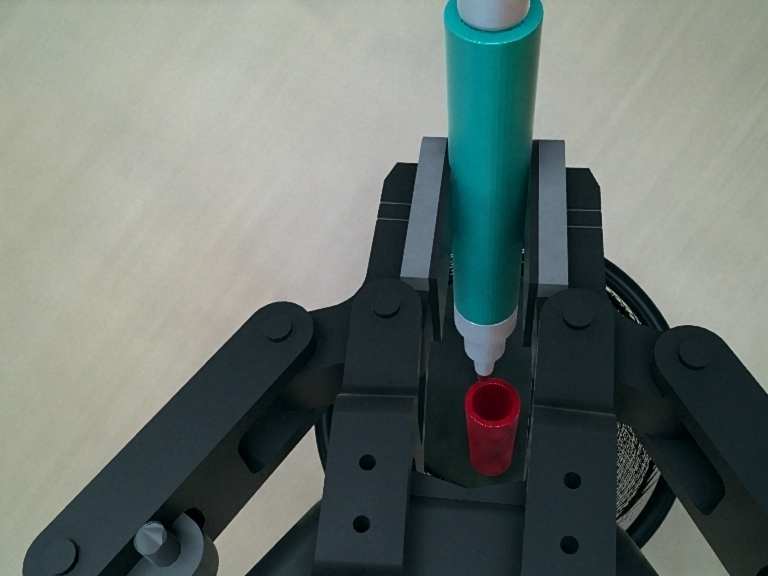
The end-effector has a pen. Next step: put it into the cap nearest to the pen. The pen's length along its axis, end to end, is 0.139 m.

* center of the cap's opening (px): (492, 402)
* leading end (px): (483, 379)
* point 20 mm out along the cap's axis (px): (493, 370)
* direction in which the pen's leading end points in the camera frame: [0.09, 0.56, 0.83]
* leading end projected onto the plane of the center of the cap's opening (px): (483, 396)
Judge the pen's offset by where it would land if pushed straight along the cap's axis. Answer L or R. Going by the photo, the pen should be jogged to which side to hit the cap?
R
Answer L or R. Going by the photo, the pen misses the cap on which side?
L
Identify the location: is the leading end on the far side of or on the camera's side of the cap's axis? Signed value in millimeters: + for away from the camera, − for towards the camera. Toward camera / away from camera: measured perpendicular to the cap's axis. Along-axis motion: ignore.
2
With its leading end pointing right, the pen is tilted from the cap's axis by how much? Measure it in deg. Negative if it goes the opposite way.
0
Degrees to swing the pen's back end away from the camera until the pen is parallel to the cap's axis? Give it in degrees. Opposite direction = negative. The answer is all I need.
1
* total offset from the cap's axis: 3 mm
